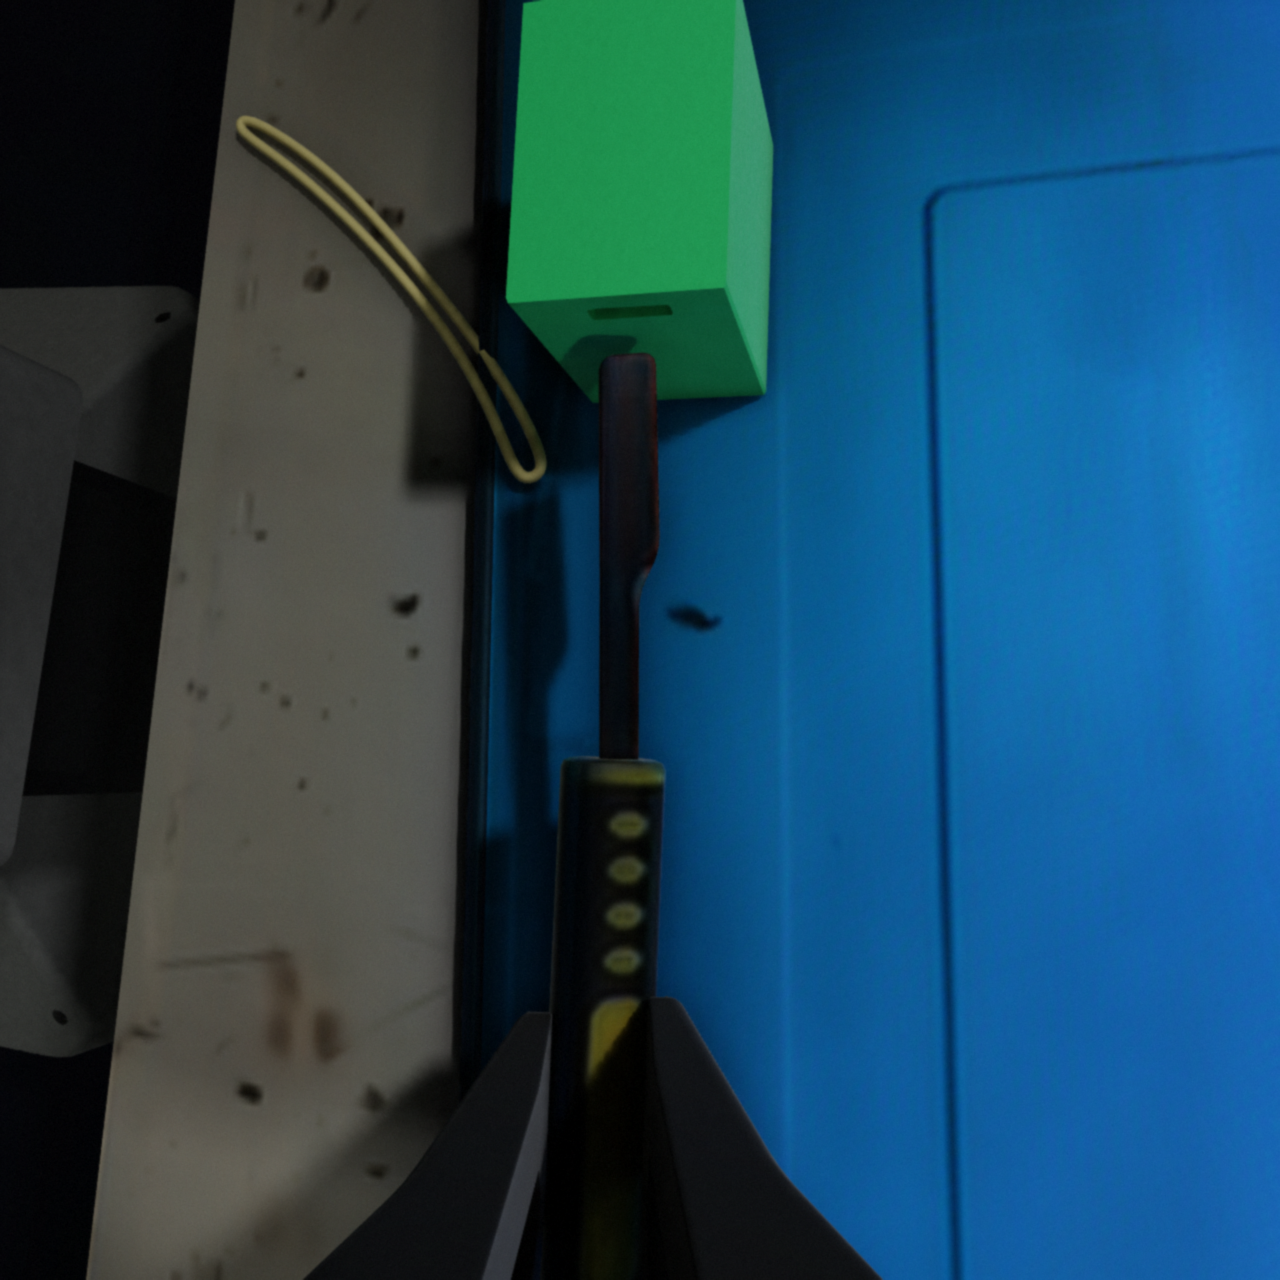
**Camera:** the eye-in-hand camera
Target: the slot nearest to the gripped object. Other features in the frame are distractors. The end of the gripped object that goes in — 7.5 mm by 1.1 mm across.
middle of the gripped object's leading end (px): [629, 351]
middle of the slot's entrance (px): [629, 312]
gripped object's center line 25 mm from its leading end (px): [620, 578]
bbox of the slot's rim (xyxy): [587, 304, 672, 319]
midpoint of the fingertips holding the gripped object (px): [598, 1053]
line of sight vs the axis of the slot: 66.0°
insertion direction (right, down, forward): [0.04, -0.99, 0.11]
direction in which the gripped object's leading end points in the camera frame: [0.04, -1.00, 0.06]
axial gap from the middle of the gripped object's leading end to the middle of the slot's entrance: 0.35 cm
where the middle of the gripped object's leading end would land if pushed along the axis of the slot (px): [630, 320]
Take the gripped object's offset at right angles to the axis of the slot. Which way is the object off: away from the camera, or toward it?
away
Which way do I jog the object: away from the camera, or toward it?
toward
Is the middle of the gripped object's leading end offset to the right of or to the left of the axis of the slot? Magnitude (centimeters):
0.02 cm right
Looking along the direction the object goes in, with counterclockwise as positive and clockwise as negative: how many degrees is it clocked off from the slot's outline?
-31.4°
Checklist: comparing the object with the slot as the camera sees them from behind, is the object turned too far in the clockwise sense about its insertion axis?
Yes
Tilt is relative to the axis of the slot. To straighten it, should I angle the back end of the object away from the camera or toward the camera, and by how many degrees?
Toward the camera, 2.9 degrees
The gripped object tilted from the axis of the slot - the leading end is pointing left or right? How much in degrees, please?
0.4° left
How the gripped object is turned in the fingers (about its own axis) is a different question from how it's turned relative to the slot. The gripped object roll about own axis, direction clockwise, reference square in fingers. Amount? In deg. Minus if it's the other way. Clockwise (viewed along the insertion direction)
16.0
